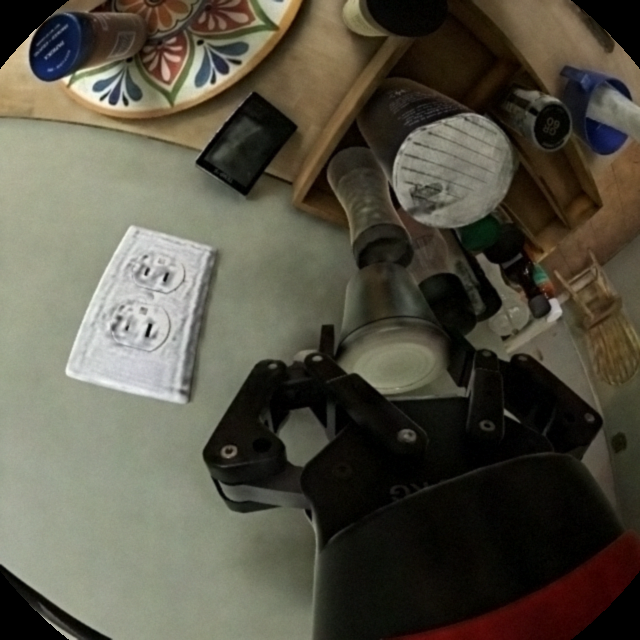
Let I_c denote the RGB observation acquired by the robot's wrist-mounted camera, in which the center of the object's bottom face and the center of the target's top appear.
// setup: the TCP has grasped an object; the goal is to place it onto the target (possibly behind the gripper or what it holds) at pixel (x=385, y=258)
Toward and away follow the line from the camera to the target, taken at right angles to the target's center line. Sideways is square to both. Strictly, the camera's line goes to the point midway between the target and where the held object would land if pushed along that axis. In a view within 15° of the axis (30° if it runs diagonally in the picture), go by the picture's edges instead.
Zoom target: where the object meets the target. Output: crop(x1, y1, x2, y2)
crop(260, 220, 470, 430)
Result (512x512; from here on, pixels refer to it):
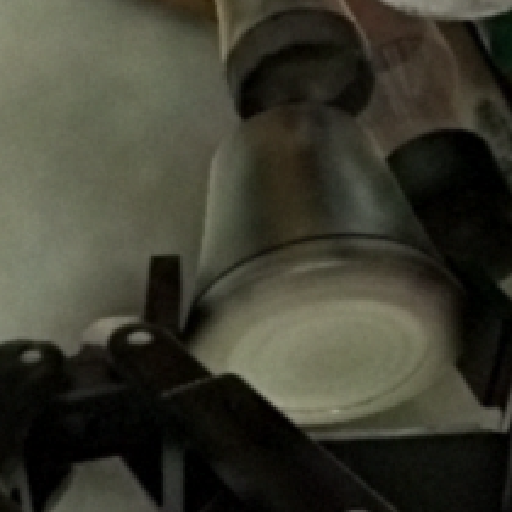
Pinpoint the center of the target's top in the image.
[305, 93]
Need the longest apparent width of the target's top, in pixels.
141 px
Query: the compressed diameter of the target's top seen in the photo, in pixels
100 px
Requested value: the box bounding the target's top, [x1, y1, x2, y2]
[235, 38, 373, 142]
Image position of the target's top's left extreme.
[236, 112]
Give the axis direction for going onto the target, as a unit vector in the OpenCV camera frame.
[-0.06, -0.83, 0.56]
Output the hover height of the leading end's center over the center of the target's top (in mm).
28.7 mm
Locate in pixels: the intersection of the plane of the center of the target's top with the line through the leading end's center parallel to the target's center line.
[277, 100]
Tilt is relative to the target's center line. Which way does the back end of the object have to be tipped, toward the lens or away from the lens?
Away from the lens
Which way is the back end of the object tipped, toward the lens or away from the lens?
Toward the lens
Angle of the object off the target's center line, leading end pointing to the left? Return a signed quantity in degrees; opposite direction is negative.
-1.5
